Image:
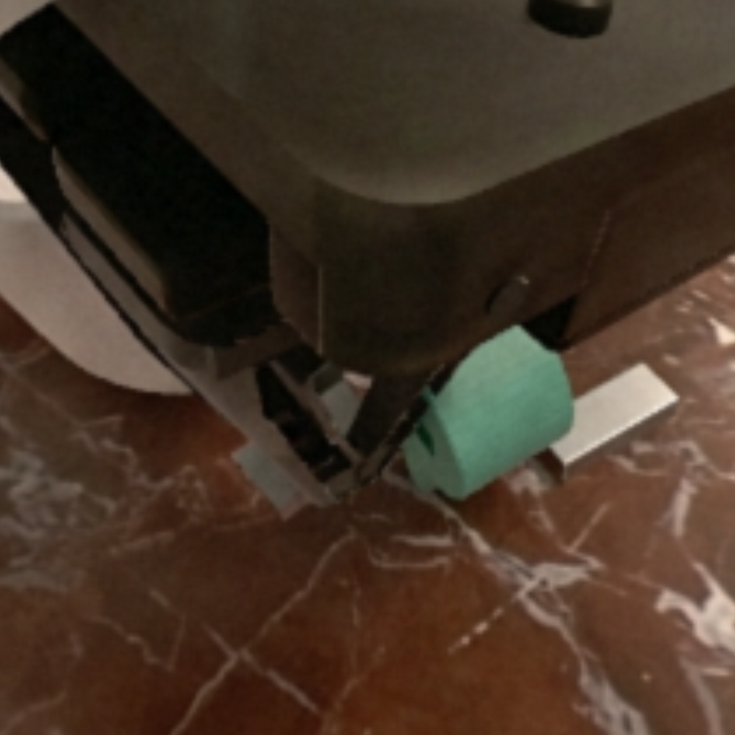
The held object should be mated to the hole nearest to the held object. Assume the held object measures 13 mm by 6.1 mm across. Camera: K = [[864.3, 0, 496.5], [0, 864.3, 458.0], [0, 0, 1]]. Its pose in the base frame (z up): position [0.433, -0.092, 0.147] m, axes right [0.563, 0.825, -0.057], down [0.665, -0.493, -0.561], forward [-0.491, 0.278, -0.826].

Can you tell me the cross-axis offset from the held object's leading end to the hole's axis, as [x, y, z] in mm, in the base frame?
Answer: [6.0, 0.0, -0.6]

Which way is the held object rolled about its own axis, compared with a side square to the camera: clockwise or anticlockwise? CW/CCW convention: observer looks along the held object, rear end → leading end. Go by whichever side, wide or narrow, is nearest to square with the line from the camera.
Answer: anticlockwise

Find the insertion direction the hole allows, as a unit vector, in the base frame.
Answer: [0.00, 1.00, 0.00]

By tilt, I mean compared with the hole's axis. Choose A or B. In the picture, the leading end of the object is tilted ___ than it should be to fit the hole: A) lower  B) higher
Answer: B

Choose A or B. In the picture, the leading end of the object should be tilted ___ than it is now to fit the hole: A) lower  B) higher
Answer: A

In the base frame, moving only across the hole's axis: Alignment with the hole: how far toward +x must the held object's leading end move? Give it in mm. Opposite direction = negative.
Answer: 6.0

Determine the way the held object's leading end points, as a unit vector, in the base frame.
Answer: [-0.15, 0.99, 0.02]

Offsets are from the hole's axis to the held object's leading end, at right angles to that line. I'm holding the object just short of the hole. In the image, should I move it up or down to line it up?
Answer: down

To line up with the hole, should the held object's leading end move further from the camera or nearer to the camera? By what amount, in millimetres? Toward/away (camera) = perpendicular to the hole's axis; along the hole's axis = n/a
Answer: Unclear from this view: probably between 12.0 mm nearer and 0.0 mm. A closer look or another angle would help.
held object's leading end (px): (364, 410)
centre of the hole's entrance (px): (411, 417)
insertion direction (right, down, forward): [0.82, -0.49, 0.28]
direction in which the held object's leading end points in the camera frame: [0.73, -0.60, 0.33]
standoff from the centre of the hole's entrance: 6.2 mm
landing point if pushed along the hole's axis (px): (393, 394)
